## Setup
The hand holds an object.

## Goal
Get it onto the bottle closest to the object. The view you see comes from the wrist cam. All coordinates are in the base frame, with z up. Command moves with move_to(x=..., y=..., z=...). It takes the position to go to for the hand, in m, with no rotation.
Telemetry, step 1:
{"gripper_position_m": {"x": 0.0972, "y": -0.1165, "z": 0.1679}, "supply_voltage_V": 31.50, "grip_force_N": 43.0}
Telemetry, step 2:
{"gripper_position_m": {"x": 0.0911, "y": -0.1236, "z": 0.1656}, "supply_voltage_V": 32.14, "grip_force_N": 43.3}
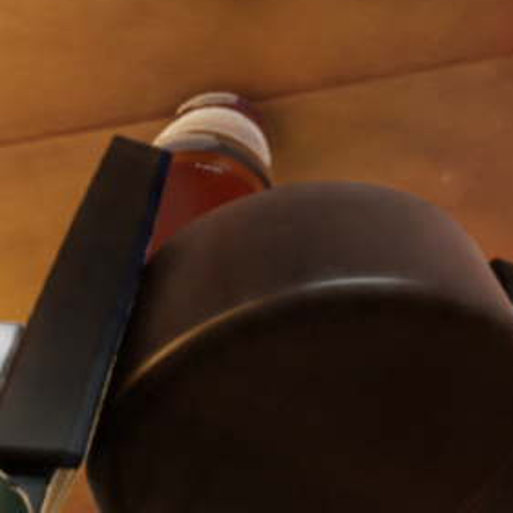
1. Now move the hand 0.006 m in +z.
move_to(x=0.0911, y=-0.1236, z=0.1716)
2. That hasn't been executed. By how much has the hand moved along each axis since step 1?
{"x": -0.0061, "y": -0.0071, "z": -0.0023}
